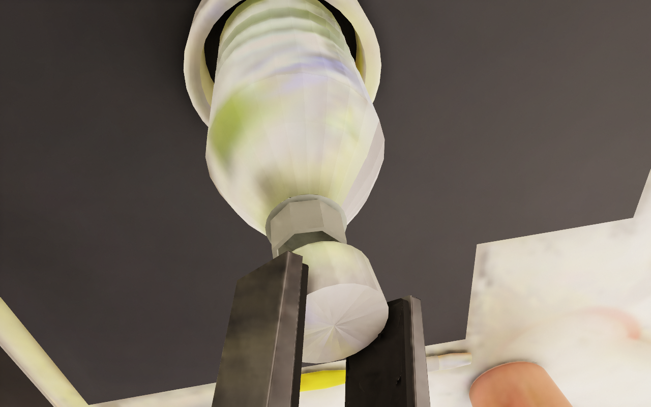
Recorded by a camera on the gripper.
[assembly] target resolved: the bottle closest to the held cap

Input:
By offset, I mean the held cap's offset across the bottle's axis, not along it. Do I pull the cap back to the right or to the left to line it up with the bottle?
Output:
left
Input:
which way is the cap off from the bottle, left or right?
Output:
right
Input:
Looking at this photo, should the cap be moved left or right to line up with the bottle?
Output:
It should be moved left.
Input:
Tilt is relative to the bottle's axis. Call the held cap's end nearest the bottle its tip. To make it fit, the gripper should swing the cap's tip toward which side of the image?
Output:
Right
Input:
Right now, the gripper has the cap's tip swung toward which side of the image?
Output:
Left
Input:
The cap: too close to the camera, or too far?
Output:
Too close
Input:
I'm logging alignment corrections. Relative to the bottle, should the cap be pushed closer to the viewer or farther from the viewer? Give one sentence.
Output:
It should be pushed farther from the viewer.
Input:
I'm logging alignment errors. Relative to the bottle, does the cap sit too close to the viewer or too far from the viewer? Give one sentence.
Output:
It sits too close to the viewer.
